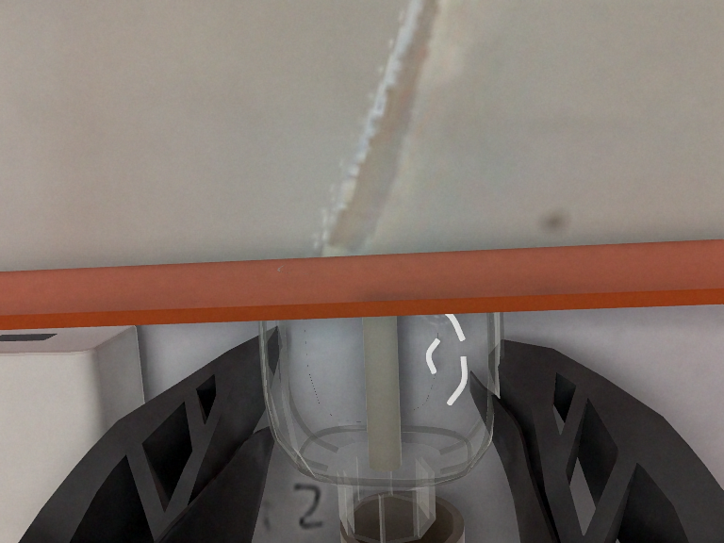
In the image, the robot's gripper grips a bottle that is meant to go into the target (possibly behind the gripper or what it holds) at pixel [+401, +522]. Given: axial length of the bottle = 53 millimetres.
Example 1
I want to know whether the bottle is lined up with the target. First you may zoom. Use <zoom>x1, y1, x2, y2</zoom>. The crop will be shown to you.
<zoom>230, 213, 560, 543</zoom>
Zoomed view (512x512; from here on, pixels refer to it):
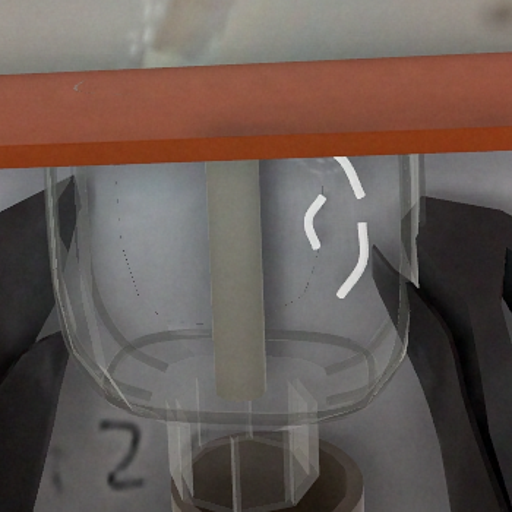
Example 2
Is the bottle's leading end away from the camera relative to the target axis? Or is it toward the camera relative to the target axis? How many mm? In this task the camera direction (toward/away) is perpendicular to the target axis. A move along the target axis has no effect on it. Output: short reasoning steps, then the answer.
Leading end at (243, 472), target at (266, 480)
Gap along the axis ≈ 0.2 mm
Pushed straight in, it lands at (243, 474)
Its miss has a component of 6.7 px away from the camera
Scale that way ≈ 4.28 px/mm
Offset = 6.7 / 4.28 = 1.6 mm
=> Away, 1.6 mm
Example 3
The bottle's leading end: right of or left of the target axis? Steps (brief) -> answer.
Leading end at (243, 472), target at (266, 480)
Gap along the axis ≈ 0.2 mm
Pushed straight in, it lands at (243, 474)
Its miss has a component of 22.2 px left
Scale that way ≈ 7.58 px/mm
Offset = 22.2 / 7.58 = 2.9 mm
=> Left
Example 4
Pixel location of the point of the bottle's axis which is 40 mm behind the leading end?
(232, 180)
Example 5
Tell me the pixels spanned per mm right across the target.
7.6
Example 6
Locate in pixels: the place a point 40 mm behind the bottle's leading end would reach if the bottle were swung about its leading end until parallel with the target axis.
(231, 181)
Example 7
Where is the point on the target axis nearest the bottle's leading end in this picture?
(266, 479)
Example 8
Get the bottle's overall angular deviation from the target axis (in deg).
1°
